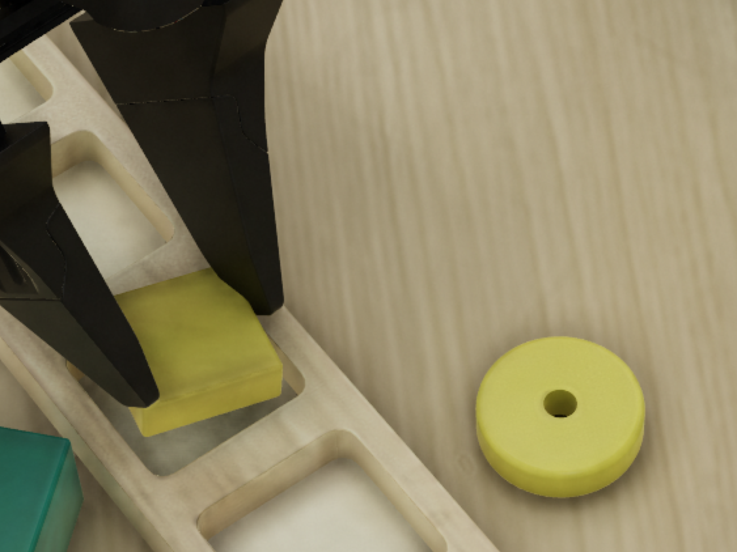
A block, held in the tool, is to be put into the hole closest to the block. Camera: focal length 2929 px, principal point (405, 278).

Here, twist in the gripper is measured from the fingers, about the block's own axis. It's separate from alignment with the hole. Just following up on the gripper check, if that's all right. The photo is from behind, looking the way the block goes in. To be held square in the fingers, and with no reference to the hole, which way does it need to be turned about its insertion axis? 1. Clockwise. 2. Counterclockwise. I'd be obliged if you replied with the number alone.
2
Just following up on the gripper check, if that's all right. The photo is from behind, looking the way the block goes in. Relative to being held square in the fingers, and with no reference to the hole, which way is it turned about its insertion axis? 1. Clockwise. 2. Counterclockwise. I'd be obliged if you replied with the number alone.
1
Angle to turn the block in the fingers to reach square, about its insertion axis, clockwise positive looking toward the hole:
-22°
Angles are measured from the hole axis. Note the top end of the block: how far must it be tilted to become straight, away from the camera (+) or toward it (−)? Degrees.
-5°
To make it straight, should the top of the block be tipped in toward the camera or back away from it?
It should be tipped 5 degrees in toward the camera.
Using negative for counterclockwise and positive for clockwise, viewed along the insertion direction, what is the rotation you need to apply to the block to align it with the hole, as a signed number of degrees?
-12°
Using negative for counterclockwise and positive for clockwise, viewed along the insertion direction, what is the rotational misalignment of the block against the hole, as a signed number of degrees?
+12°
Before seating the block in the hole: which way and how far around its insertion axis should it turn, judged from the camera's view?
counterclockwise 12°
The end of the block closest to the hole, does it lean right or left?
It leans left.
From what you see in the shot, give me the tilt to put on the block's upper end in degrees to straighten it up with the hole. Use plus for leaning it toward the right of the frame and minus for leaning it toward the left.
-7°
